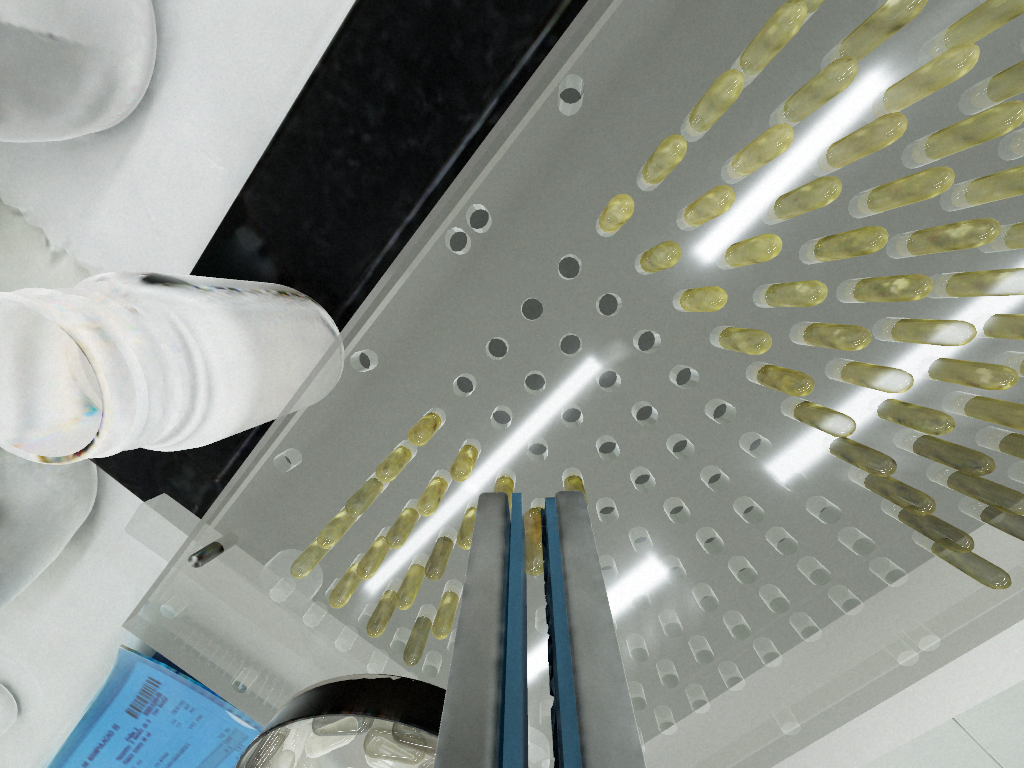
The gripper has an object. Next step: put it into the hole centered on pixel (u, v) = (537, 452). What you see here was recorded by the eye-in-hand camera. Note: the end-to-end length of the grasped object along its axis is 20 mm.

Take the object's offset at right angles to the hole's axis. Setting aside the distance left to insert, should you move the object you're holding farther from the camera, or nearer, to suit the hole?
Nearer
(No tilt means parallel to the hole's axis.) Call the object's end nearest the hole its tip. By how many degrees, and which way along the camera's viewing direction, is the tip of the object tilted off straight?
3° toward the camera
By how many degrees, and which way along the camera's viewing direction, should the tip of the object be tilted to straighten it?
3° away from the camera
